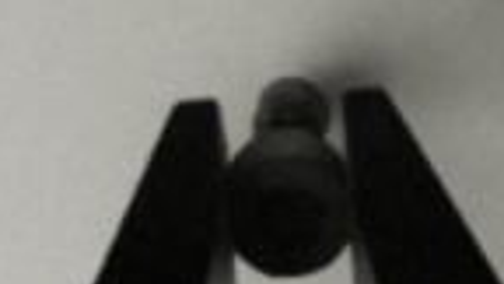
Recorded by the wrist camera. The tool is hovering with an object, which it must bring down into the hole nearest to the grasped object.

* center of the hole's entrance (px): [294, 114]
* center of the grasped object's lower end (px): [286, 124]
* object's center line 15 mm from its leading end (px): [287, 169]
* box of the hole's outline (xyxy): [258, 77, 330, 151]
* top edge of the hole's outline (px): [293, 77]
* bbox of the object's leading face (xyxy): [251, 91, 321, 157]
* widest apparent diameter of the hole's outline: 78 px
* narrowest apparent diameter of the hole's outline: 68 px
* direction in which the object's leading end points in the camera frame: [-0.03, -0.34, 0.94]
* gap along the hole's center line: 3 mm
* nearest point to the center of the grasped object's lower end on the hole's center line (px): [283, 123]
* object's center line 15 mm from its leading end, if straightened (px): [232, 169]
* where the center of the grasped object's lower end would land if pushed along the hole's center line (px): [297, 115]
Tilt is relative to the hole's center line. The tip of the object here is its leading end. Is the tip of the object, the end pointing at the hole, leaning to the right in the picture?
No
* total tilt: 22°
